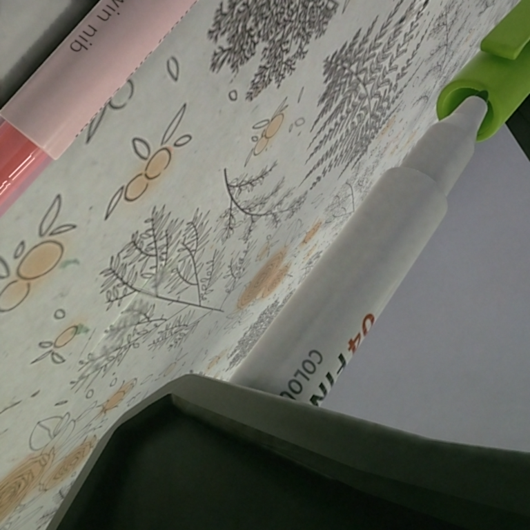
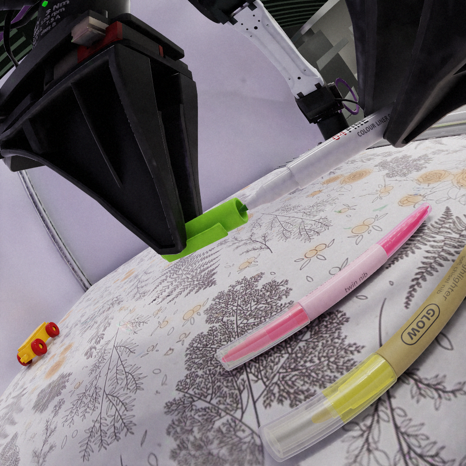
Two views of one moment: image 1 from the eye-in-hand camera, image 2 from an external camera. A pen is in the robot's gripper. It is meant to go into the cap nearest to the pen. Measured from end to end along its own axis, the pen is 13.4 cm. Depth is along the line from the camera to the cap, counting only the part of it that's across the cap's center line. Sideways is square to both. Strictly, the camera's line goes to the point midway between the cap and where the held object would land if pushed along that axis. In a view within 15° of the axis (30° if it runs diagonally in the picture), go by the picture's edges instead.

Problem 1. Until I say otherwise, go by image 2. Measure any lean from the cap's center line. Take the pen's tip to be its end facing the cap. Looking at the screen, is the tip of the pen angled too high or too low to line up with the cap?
Too low

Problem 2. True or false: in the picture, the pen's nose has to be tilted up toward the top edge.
True

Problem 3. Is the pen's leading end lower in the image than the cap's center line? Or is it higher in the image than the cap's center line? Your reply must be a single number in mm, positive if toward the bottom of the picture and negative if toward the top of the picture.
0.3

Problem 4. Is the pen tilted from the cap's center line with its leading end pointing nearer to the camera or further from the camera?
Nearer

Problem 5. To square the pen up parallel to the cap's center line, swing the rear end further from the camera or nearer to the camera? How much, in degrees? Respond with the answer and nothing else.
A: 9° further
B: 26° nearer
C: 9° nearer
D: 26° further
C

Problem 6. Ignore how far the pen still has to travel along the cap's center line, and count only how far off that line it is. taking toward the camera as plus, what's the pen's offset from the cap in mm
+5.3 mm

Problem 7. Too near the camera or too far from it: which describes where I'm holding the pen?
Too near the camera.
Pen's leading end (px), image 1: [486, 91]
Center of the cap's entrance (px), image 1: [467, 112]
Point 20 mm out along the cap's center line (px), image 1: [408, 175]
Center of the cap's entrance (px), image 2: [241, 209]
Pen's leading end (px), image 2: [239, 211]
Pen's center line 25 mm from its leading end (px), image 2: [296, 175]
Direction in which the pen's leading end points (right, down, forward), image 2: [-0.83, 0.51, 0.23]
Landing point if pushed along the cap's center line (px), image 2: [237, 212]
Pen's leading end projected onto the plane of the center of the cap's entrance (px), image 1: [487, 89]

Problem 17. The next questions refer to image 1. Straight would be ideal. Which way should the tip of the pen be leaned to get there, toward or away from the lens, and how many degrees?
Away from the lens, 9°

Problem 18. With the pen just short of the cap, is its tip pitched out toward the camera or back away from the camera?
Out toward the camera

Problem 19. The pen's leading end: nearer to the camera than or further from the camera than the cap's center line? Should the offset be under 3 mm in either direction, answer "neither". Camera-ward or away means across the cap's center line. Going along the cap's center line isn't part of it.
Nearer

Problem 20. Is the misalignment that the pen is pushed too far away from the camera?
No
